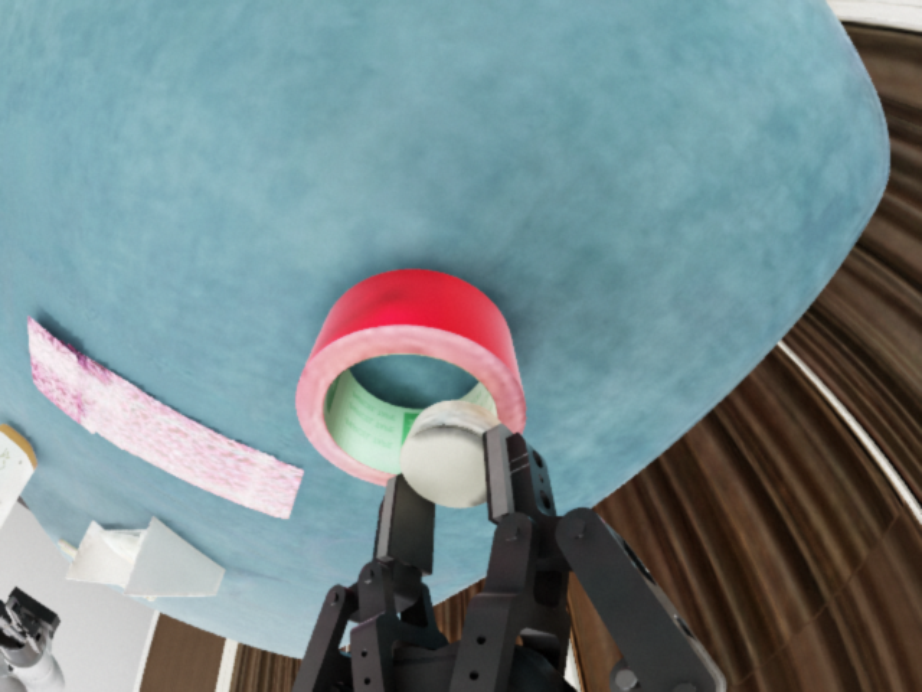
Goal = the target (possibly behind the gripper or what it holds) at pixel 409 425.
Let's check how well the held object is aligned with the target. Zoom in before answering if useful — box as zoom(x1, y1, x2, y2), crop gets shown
zoom(220, 140, 690, 610)
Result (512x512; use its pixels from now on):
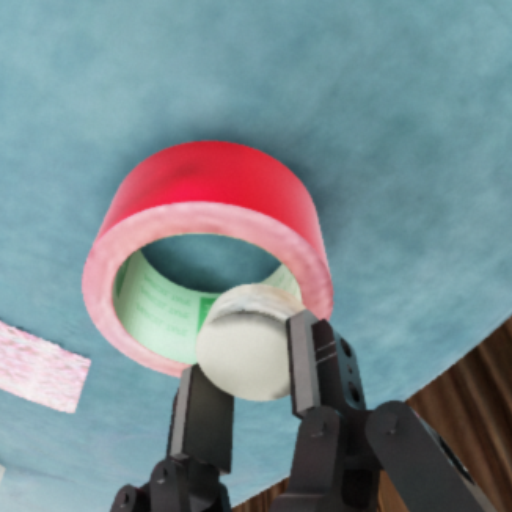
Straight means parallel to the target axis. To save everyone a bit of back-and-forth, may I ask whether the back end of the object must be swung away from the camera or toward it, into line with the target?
Away
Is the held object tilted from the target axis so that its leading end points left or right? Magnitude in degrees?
Right, 12 degrees
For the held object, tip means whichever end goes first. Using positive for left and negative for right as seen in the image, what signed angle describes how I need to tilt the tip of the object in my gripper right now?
12°
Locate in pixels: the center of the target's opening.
[205, 310]
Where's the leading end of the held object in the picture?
[261, 329]
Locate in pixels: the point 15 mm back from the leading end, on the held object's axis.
[253, 354]
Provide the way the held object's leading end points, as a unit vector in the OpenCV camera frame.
[0.17, -0.37, 0.91]
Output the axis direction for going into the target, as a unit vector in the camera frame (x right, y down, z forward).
[-0.03, -0.58, 0.81]
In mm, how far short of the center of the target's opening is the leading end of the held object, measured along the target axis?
10.1 mm
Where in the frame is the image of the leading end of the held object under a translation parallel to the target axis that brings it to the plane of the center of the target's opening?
[260, 310]
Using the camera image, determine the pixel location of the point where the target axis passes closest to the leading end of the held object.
[204, 330]
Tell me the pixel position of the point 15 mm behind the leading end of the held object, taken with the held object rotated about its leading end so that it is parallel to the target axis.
[262, 361]
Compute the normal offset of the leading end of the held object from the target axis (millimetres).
21.2 mm
